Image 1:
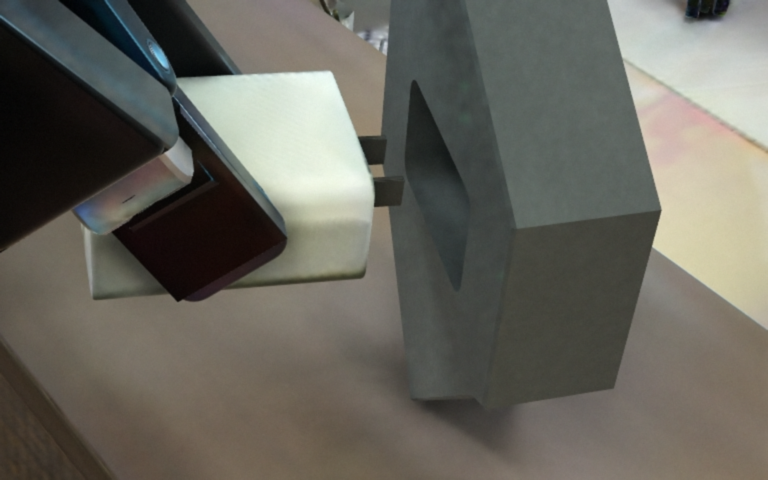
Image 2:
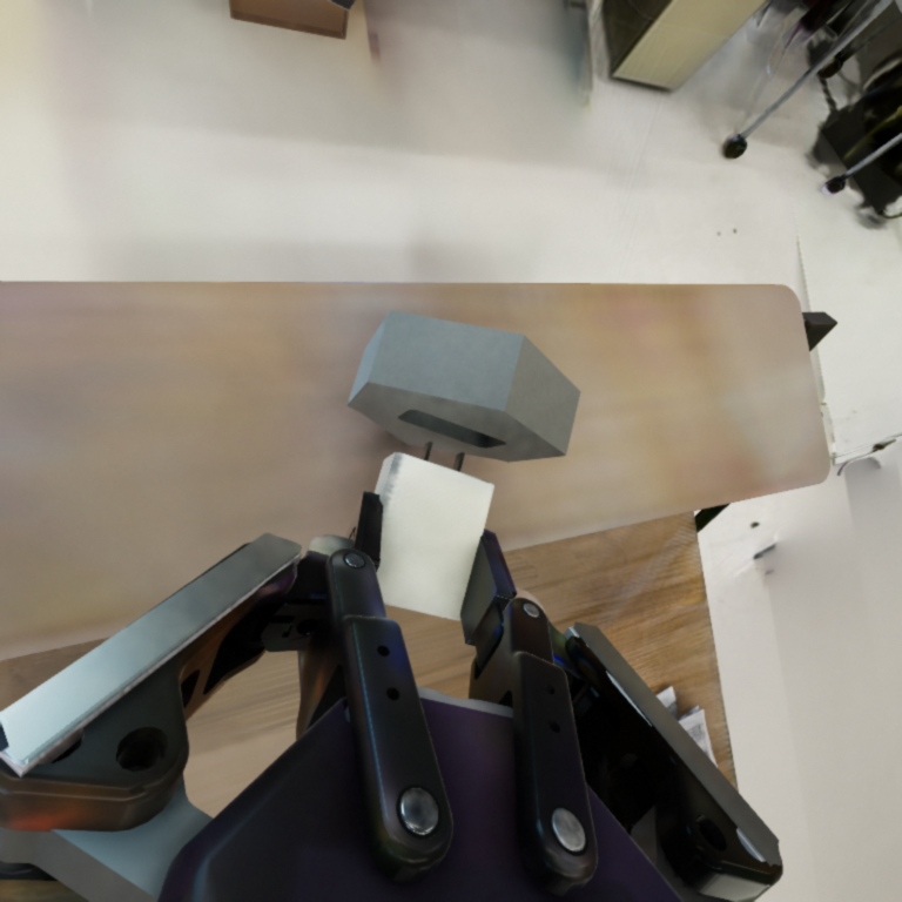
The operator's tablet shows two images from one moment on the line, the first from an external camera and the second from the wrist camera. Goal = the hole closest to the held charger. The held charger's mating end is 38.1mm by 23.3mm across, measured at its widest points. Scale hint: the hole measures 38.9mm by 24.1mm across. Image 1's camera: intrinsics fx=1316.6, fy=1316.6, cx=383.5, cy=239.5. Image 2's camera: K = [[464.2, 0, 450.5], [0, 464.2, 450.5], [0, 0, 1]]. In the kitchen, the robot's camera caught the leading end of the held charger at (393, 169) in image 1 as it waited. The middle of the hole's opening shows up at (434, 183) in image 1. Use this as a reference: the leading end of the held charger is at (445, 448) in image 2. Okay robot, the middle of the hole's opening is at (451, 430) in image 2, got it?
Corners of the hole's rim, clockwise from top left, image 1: (412, 71), (472, 202), (458, 301), (403, 169)
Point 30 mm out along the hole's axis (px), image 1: (277, 202)
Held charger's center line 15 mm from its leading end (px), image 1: (314, 175)
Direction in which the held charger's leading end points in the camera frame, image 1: [0.96, -0.08, 0.25]
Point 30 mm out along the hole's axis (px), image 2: (429, 507)
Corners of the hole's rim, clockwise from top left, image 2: (395, 418), (412, 408), (510, 443), (482, 448)
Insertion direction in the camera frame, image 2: [0.26, -0.95, 0.18]
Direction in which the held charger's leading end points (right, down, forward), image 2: [0.25, -0.94, 0.23]
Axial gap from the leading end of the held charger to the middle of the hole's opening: 8 mm
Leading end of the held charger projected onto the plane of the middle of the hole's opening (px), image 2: (450, 428)
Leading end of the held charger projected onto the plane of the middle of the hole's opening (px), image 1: (434, 165)
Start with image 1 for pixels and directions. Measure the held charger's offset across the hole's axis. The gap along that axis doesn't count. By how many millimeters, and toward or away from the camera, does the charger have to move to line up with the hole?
1 mm away from the camera.
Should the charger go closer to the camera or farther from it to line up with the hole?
Farther
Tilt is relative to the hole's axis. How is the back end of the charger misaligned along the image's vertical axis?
Tilted up
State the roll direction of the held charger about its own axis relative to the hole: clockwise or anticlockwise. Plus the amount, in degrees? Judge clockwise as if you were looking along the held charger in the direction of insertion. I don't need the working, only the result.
2.3° anticlockwise
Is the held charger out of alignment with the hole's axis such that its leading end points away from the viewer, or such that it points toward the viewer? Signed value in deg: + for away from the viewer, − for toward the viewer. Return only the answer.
1.6
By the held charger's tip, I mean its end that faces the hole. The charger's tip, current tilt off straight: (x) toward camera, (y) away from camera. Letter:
y
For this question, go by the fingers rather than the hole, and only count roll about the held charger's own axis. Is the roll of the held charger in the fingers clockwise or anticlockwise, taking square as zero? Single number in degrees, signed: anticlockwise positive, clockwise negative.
-0.6
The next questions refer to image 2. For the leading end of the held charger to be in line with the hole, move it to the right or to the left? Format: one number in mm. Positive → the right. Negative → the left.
0
